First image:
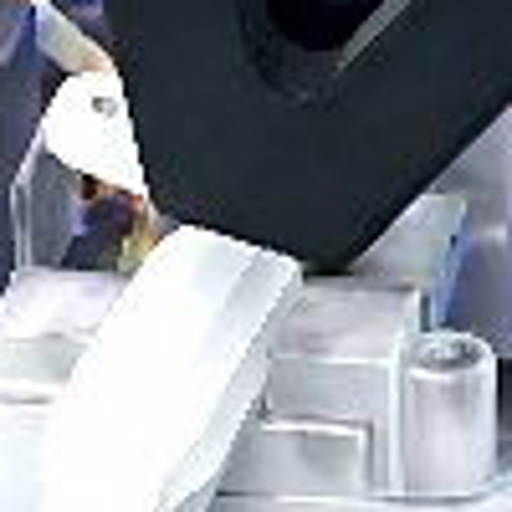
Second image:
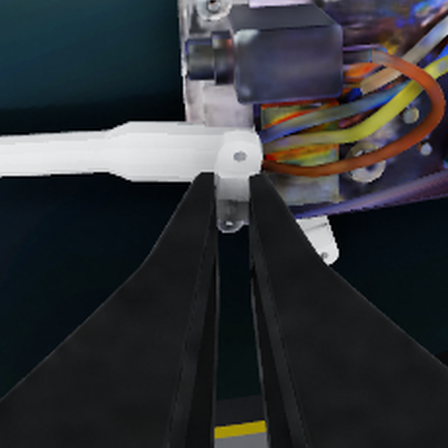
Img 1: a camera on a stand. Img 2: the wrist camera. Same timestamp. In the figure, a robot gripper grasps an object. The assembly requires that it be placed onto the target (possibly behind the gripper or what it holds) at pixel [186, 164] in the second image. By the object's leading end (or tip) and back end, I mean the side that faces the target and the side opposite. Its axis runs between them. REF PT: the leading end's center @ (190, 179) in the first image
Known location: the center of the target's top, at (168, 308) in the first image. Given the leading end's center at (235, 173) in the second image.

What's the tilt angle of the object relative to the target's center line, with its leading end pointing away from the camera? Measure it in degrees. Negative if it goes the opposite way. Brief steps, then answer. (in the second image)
If it were straight, the object would be seen about 28° from end-on
It's seen about 44° from end-on
Its back end leans 44 - 28 = 16° away from the camera, so its leading end points towards the camera
=> -16

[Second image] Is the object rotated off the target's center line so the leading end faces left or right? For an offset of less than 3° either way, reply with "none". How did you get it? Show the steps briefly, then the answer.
Leading end at (235, 173)
10 mm back along its center line: (236, 212)
If it were straight, that would be at (240, 200)
The difference has a component of 5.7 px left
At about 5.86 px/mm, that's 5.7 / 5.86 = 1.0 mm
Its back end leans asin(1.0 / 10) = 6° that way, so its leading end points right
=> right

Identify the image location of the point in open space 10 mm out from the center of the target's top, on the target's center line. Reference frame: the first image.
(163, 177)

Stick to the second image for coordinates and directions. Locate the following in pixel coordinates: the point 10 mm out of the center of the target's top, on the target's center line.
(187, 189)

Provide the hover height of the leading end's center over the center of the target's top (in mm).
5.2 mm

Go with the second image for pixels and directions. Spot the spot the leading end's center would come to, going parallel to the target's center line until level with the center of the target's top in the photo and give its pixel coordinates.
(232, 161)

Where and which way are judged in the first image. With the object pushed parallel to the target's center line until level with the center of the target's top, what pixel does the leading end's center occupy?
(192, 246)

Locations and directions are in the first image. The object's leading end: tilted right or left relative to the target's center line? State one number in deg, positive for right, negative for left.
-15

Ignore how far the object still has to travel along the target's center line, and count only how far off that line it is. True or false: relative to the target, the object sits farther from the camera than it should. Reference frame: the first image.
True

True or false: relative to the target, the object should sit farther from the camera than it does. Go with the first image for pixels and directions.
False

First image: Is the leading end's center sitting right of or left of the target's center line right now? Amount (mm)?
right, 1.8 mm
